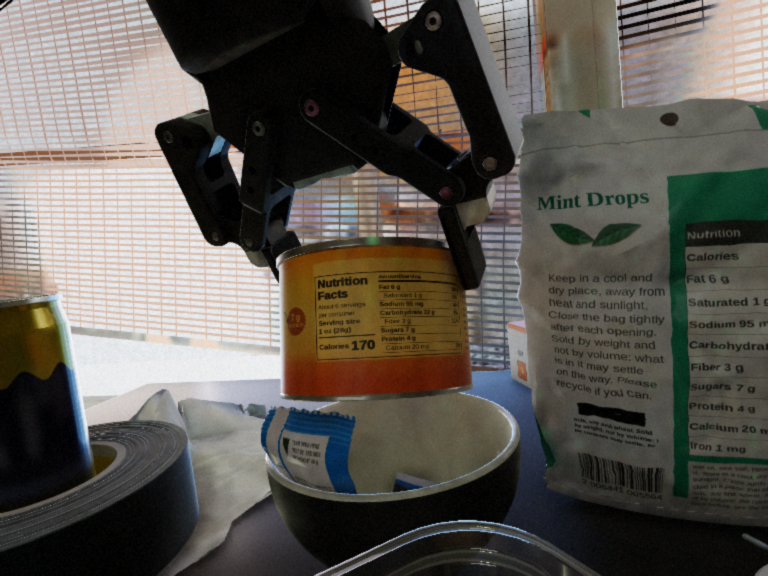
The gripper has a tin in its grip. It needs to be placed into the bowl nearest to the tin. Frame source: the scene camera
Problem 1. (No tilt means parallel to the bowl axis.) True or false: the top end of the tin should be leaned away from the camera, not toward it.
False

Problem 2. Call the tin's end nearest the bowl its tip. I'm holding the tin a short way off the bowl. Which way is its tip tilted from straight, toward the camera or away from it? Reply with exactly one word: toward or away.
toward

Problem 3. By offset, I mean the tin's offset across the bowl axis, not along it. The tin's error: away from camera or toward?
Toward the camera.

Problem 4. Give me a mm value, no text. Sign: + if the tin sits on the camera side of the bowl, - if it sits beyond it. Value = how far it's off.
9.8

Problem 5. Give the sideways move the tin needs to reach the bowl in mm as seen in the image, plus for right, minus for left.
+4.3 mm

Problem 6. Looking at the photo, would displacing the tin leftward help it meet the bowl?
No

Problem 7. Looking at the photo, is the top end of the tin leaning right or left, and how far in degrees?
Right, 4°

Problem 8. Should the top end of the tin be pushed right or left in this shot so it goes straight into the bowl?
Left.
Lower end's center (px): (377, 391)
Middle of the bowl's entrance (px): (391, 429)
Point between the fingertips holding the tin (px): (393, 314)
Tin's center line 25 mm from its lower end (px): (374, 334)
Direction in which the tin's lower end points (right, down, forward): [0.05, 0.99, -0.14]
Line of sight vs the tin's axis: 86°

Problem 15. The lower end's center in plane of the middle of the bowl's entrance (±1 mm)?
No
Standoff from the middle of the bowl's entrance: 22.3 mm
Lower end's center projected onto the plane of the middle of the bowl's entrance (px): (382, 439)
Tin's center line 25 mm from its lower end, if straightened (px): (370, 336)
